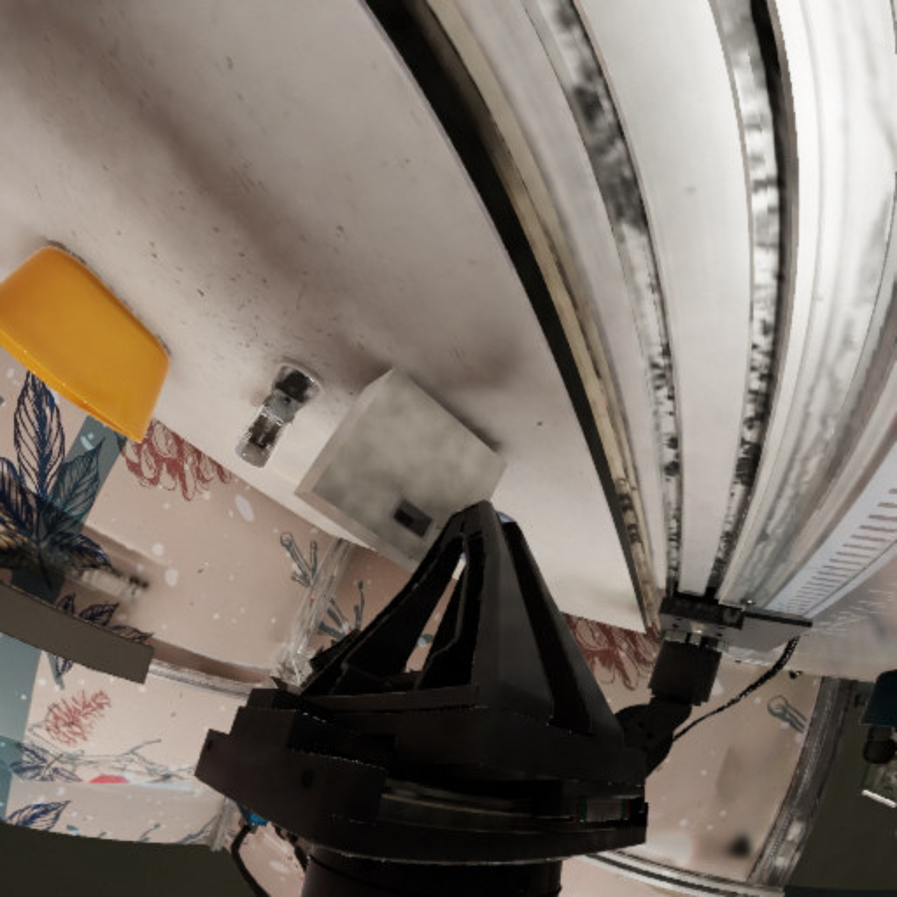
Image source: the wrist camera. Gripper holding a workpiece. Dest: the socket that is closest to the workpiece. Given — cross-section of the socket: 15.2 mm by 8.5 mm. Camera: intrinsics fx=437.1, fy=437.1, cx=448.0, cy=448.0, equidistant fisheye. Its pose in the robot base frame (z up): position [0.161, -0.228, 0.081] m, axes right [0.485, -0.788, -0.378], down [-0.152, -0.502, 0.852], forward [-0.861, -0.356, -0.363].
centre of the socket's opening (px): (413, 518)
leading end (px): (450, 528)
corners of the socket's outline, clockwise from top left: (403, 498), (432, 519), (422, 538), (392, 517)
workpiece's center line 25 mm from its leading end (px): (500, 523)
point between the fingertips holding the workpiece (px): (485, 523)
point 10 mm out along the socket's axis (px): (425, 519)
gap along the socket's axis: 0.014 m
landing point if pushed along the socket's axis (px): (430, 527)
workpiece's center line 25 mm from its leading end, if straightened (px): (492, 531)
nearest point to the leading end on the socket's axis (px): (431, 519)
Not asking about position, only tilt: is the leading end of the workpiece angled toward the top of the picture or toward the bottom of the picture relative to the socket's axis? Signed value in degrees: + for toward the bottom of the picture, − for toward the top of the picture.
6
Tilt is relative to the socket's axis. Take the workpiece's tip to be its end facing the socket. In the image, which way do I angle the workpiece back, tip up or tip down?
Tip up
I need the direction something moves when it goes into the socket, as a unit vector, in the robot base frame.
[-1.00, 0.06, 0.00]
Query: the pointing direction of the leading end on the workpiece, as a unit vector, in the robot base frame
[-0.98, 0.14, 0.14]
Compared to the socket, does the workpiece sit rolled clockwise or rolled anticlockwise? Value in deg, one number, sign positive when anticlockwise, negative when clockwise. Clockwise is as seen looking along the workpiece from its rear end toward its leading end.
6
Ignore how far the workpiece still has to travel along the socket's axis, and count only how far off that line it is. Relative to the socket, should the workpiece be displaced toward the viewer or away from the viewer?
Toward the viewer
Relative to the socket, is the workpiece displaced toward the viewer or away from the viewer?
Away from the viewer
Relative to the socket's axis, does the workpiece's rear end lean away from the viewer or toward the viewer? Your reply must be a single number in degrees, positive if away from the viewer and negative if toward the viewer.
8
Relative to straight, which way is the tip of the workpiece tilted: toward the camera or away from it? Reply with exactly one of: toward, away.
toward
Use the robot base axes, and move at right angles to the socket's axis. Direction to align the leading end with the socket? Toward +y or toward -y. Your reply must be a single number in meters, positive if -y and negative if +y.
-0.008
